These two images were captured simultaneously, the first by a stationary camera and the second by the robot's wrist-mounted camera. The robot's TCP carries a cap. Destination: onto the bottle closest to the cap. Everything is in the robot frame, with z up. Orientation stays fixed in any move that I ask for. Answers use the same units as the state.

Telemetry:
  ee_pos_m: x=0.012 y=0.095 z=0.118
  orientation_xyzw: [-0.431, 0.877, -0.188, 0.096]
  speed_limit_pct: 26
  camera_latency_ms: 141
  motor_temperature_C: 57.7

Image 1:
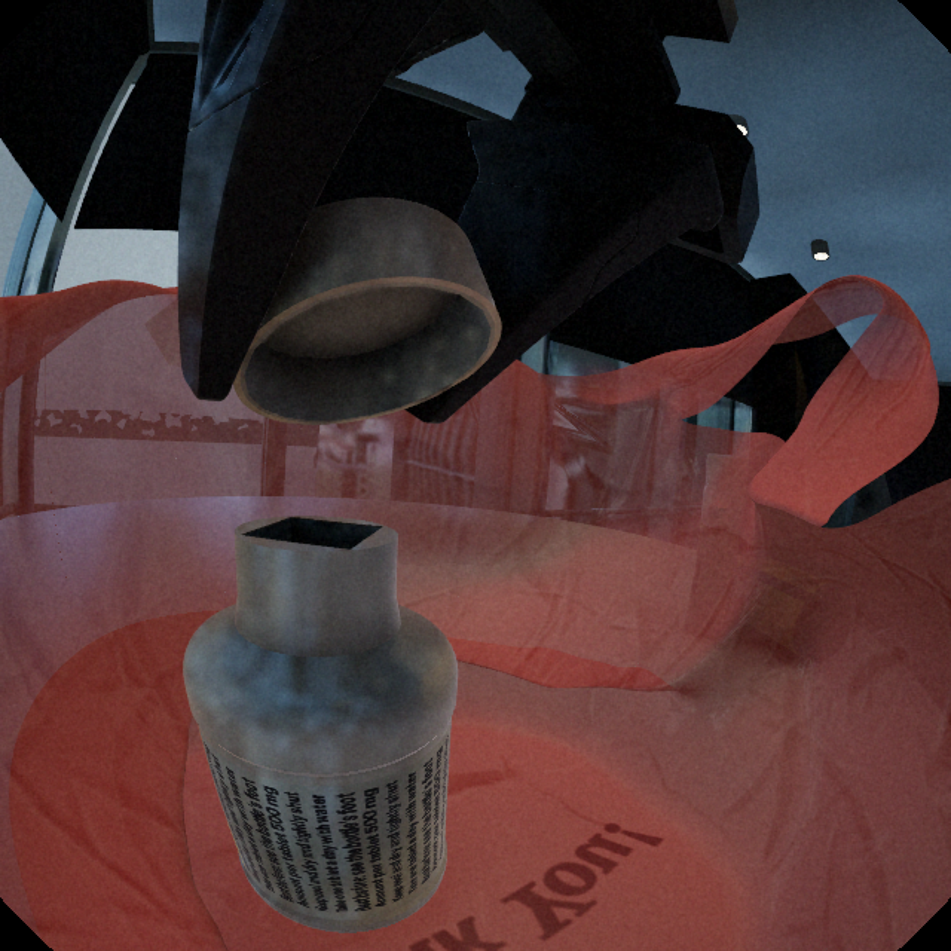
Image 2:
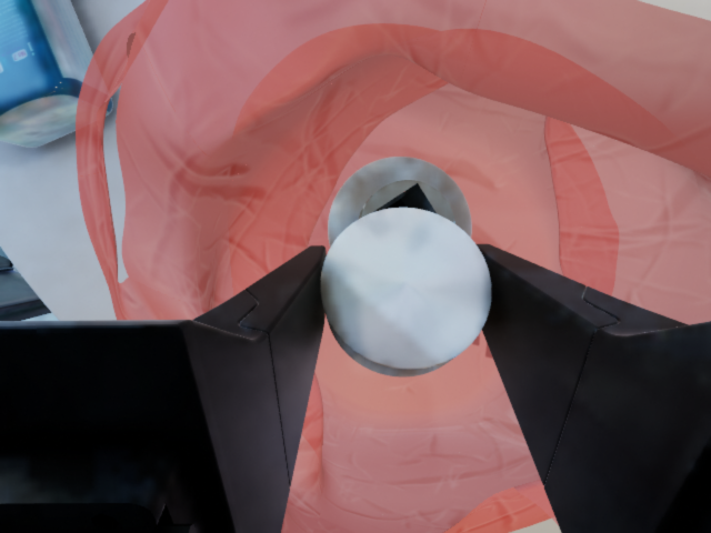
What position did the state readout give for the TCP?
x=0.012 y=0.095 z=0.118

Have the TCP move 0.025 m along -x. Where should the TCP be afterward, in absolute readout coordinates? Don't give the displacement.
x=-0.013 y=0.095 z=0.118
